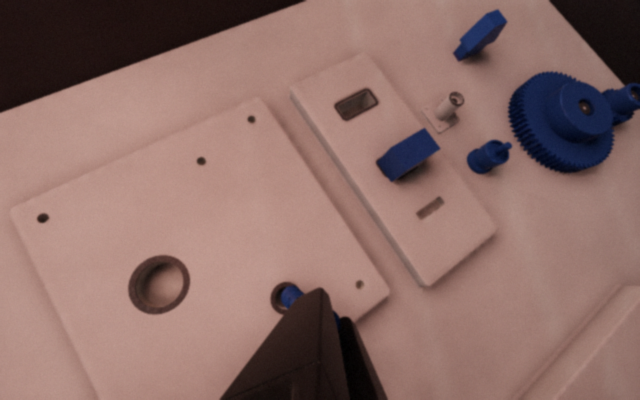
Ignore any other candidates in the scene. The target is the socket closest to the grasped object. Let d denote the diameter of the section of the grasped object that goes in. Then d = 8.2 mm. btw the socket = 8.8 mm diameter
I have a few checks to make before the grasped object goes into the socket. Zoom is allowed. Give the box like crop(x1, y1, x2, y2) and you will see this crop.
crop(250, 250, 350, 350)
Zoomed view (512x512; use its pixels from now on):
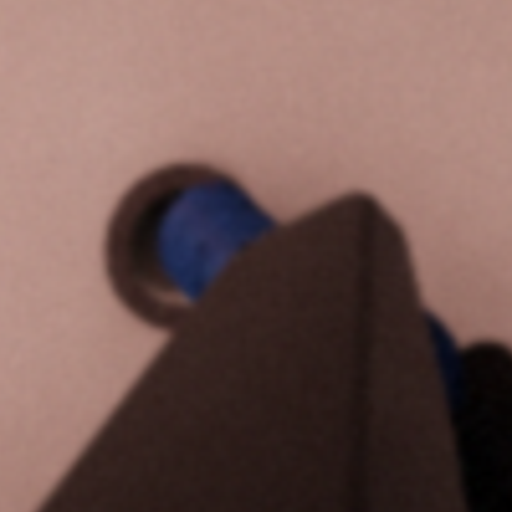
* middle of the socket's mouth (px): [185, 246]
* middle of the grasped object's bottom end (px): [205, 231]
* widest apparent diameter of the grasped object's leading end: 112 px
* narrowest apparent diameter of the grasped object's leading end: 89 px
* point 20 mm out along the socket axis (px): [200, 265]
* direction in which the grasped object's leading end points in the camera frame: [-0.46, -0.10, 0.88]
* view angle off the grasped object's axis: 32°
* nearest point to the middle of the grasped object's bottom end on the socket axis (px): [188, 250]
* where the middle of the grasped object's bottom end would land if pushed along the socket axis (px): [201, 228]
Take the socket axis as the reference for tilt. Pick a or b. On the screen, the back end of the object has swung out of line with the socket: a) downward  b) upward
a
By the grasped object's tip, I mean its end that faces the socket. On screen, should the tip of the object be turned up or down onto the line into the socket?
down
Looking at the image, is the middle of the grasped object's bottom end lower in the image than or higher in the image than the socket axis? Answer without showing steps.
higher
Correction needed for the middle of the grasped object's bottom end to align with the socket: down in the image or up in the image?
down
